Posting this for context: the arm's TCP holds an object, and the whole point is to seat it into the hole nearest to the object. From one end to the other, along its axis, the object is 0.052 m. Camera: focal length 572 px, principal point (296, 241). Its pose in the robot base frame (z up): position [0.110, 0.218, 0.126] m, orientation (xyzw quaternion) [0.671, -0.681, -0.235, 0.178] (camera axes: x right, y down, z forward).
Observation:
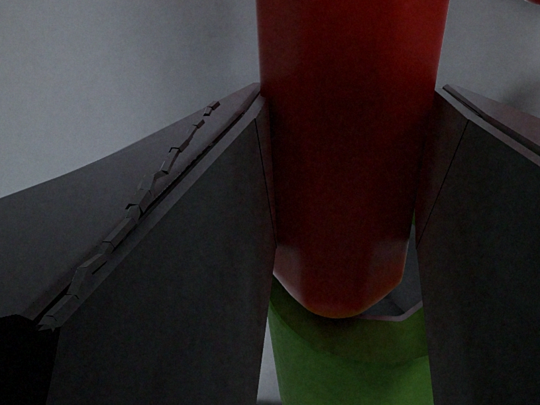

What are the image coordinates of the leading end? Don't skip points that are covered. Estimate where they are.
(335, 288)
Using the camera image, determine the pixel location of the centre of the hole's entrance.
(374, 263)
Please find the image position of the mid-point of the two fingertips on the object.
(350, 71)
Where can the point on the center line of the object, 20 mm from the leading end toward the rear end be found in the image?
(342, 172)
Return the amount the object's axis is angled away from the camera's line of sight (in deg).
42.6°
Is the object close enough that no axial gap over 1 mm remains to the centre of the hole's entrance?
yes
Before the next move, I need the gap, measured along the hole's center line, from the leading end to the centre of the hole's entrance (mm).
0.6 mm
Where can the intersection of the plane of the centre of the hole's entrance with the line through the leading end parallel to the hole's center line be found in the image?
(335, 291)
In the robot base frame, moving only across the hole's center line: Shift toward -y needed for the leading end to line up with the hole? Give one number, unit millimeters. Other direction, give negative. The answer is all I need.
5.6
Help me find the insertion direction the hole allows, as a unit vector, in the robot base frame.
[-0.97, 0.01, -0.26]
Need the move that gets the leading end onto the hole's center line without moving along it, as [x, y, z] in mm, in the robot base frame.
[1.3, -5.6, -5.0]
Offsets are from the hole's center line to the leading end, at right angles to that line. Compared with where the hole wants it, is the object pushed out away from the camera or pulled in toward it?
Pulled in
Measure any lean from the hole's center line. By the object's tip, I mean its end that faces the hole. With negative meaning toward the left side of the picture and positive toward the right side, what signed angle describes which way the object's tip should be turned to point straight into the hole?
+1.7°
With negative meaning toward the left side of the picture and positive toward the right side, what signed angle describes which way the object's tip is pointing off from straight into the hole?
-1.7°
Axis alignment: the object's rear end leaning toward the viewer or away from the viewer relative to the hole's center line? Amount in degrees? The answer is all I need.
away, 6.2°
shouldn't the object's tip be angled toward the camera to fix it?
no
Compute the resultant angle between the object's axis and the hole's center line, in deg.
6.5°
